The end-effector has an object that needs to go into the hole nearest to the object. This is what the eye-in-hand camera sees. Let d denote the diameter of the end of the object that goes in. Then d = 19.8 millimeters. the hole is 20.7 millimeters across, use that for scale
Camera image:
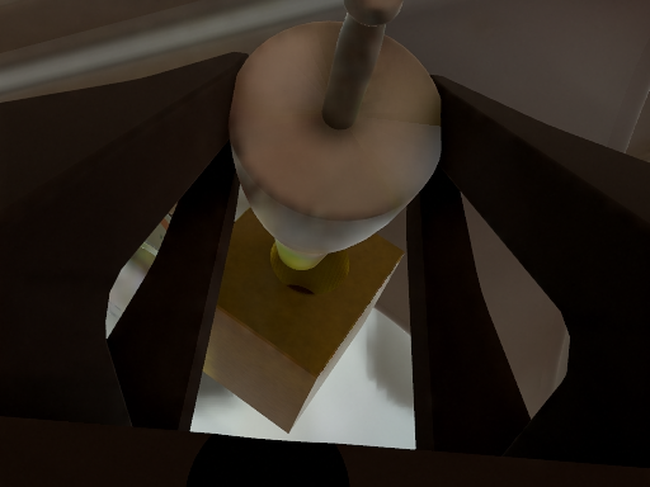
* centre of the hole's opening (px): [310, 259]
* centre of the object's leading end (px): [300, 247]
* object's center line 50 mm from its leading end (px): [322, 170]
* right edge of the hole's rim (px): [348, 270]
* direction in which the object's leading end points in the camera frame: [-0.11, 0.26, 0.96]
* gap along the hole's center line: 4.5 mm
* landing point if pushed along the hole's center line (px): [298, 257]
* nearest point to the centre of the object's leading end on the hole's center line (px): [313, 249]
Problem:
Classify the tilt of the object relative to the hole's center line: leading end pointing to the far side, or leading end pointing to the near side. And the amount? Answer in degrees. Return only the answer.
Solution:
far side, 19°
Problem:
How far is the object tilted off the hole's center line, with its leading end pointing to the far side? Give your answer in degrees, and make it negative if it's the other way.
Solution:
19
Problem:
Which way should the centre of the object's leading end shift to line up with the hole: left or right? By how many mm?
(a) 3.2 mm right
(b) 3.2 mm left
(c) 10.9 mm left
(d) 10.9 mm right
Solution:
a
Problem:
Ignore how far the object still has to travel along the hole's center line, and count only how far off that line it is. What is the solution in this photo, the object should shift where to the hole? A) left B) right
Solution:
B
